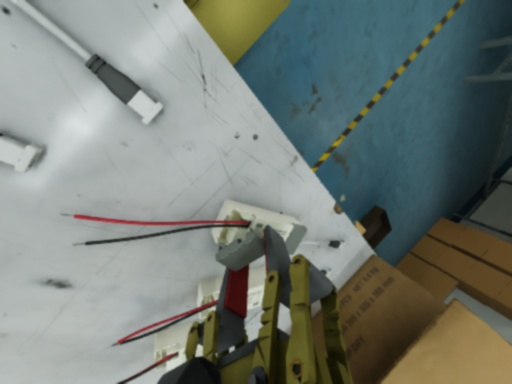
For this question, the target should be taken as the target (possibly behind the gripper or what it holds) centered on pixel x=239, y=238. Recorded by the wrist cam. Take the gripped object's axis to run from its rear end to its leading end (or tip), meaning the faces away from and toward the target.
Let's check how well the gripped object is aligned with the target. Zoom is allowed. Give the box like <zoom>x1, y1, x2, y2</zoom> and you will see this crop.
<zoom>200, 200, 300, 300</zoom>
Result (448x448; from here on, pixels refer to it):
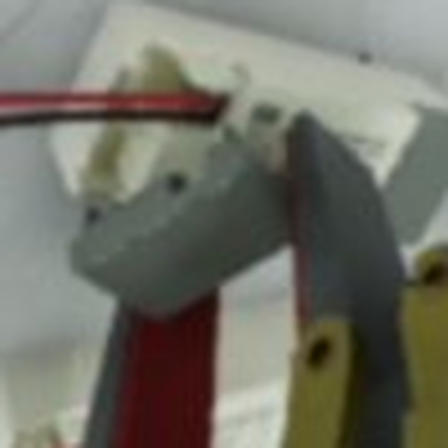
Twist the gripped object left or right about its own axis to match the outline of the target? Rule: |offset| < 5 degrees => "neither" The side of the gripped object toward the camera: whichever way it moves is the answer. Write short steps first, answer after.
Across its leading end, its midline runs from (120, 227) to (256, 144)
Matched to the target, that would run from (149, 239) to (228, 129)
So it's rolled about 25° right
So: Left
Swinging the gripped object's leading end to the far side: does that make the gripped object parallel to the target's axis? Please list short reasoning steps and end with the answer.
Leading end at (187, 186)
10 mm back along its center line: (193, 227)
If it were straight, that would be at (205, 219)
The difference has a component of 2.0 px to the far side
At about 3.48 px/mm, that's 2.0 / 3.48 = 0.6 mm
Its rear end leans asin(0.6 / 10) = 3° that way, so its leading end points to the near side
So: Yes
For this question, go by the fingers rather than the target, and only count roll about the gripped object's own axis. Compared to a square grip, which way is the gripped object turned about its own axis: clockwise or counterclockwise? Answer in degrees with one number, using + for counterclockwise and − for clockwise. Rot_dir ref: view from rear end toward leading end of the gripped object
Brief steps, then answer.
Across its leading end, its midline runs from (120, 227) to (256, 144)
Square in the fingers, that would run from (128, 232) to (249, 138)
So it's rolled about 8° clockwise
So: -8
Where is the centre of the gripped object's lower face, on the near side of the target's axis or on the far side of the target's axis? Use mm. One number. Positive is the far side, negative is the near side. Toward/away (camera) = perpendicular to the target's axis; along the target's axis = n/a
-2.5
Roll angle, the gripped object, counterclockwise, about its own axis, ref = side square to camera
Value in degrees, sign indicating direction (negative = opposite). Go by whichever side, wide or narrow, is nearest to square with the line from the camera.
31
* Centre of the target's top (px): (175, 171)
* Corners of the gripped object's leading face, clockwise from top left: (85, 205), (226, 117), (285, 169), (152, 248)
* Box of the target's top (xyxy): [131, 129, 218, 210]
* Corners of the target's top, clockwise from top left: (168, 129), (218, 136), (182, 210), (131, 206)
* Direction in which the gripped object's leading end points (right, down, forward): [-0.18, -0.57, 0.80]
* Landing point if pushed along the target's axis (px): (173, 162)
